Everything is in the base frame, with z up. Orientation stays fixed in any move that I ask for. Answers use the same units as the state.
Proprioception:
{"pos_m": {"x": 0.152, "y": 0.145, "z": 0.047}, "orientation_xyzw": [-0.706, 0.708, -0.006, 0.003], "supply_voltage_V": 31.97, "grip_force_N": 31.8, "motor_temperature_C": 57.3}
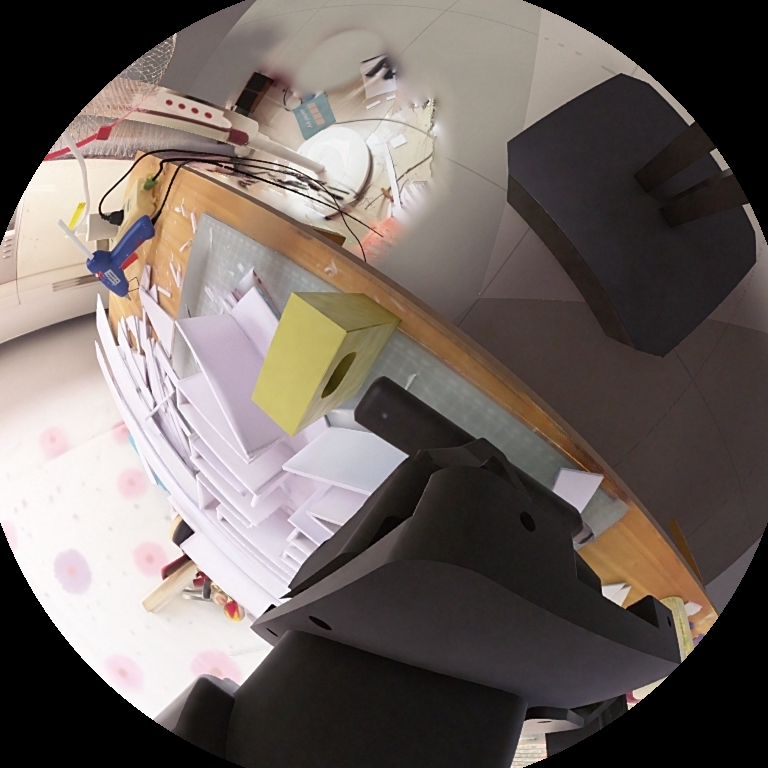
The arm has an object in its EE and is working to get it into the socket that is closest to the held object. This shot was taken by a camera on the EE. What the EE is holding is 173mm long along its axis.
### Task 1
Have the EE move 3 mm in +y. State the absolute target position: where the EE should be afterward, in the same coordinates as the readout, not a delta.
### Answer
{"x": 0.152, "y": 0.148, "z": 0.047}
